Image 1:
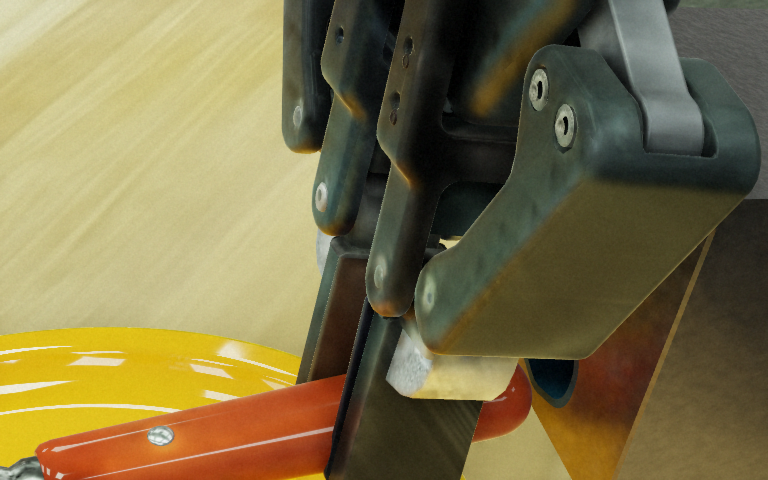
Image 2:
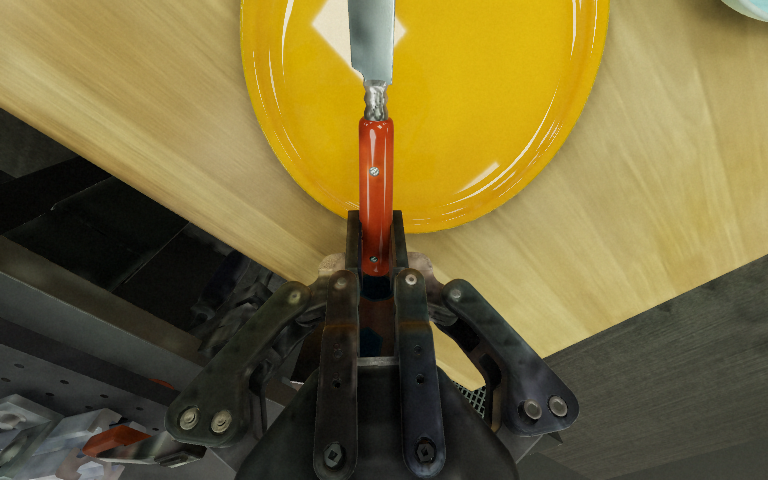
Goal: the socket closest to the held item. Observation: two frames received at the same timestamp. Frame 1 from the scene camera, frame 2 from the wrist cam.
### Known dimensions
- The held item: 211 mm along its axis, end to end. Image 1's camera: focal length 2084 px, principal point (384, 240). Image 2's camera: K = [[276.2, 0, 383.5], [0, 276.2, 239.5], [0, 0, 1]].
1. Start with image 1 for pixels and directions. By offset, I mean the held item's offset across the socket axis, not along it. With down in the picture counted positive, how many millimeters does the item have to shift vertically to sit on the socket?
-6.5 mm
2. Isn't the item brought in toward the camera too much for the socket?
No
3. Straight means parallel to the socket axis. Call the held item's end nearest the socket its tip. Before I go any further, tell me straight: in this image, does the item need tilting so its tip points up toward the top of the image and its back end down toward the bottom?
No
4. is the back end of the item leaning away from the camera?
yes
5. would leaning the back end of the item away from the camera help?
no
